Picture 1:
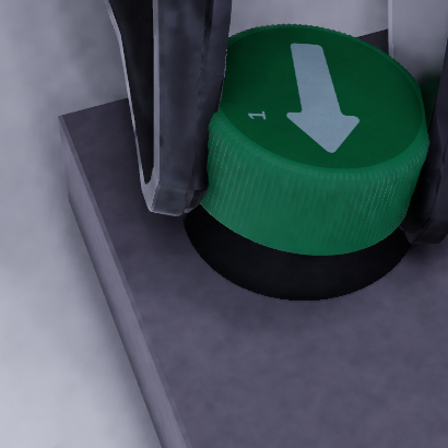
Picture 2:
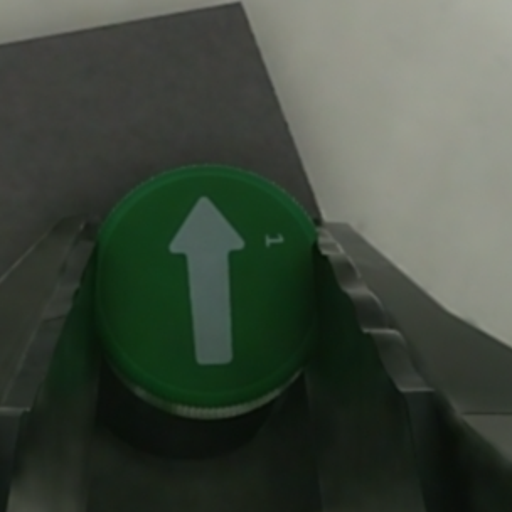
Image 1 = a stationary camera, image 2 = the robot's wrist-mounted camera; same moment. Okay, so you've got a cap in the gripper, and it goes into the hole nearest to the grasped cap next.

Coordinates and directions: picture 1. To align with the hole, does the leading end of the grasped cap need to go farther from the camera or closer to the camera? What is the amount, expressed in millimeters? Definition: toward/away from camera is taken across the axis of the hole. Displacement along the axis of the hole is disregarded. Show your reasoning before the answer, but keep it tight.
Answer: Picture 1: leading end at (296, 170), hole at (300, 202)
Picture 2: leading end at (206, 299), hole at (183, 340)
Let g be the gap along the axis, d the offset away from picture 1's camera, and s the offset to the right in picture 1
s ≈ -0.7 mm
In picture 1 it looks 4.1 mm out along the axis: 0.63 g + 0.78 d = 4.1
In picture 2 it looks 5.9 mm out along the axis: 0.32 g - 0.82 d - 0.47 s = 5.9
Solving: g = 10.1 mm, d = -2.9 mm
=> Farther, 2.9 mm

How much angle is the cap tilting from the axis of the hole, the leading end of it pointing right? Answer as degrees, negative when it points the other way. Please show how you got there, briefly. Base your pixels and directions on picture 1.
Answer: Leading end at (296, 170)
10 mm back along its center line: (313, 110)
If it were straight, that would be at (298, 117)
The difference has a component of 14.2 px right
At about 8.23 px/mm, that's 14.2 / 8.23 = 1.7 mm
Its top leans asin(1.7 / 10) = 10° that way, so its leading end points left
=> -10

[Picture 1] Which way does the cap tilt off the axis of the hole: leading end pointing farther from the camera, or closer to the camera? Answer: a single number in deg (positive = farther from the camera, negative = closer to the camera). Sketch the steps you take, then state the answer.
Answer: If it were straight, the cap would be seen about 40° from end-on
It's seen about 49° from end-on
Its top leans 49 - 40 = 9° farther from the camera, so its leading end points closer to the camera
=> -9
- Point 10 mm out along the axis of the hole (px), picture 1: (302, 153)
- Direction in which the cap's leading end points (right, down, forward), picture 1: [-0.17, 0.73, 0.66]
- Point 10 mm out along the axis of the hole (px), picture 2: (198, 320)
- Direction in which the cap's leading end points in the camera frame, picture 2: [-0.01, 0.32, 0.95]
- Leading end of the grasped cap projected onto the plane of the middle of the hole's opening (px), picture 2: (191, 320)
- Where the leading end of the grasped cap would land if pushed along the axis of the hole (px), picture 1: (293, 219)
